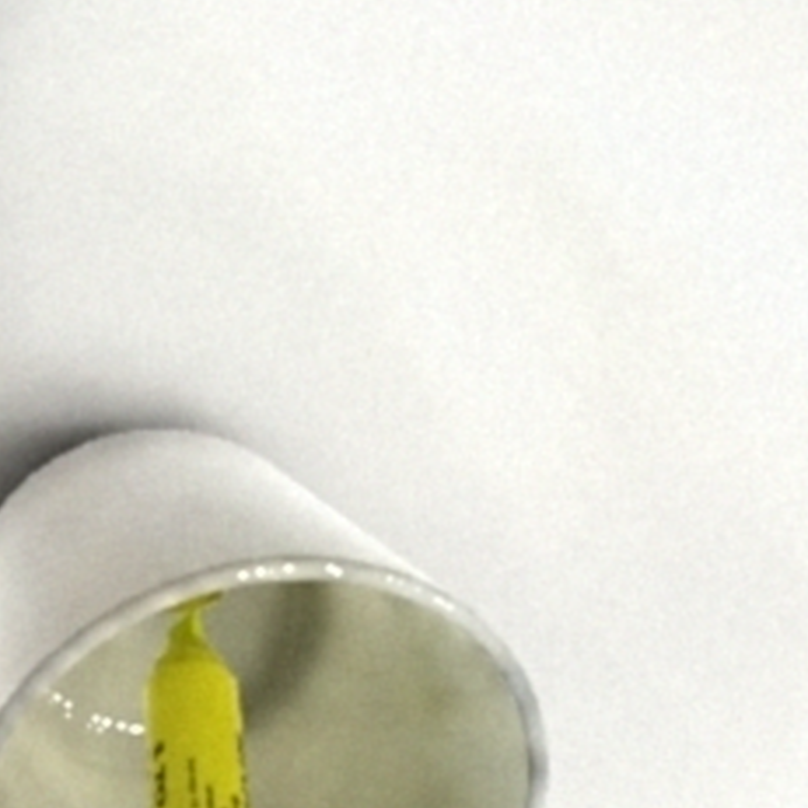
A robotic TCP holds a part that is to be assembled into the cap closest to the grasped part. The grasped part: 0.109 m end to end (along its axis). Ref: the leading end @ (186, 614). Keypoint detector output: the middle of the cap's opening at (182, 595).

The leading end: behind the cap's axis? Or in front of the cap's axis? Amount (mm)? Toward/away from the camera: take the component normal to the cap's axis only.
2.2 mm in front

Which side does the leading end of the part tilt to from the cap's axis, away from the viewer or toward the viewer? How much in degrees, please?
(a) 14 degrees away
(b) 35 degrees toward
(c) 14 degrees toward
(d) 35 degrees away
a

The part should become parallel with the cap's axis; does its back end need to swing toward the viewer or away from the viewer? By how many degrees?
14 degrees away

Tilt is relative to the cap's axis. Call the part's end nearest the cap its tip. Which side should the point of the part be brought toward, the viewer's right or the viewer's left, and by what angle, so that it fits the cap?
The viewer's left, 4°

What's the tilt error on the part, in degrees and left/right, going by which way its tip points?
4° right

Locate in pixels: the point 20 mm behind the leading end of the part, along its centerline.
(194, 706)

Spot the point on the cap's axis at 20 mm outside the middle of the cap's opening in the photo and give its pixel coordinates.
(200, 696)

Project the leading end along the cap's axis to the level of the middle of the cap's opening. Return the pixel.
(182, 590)
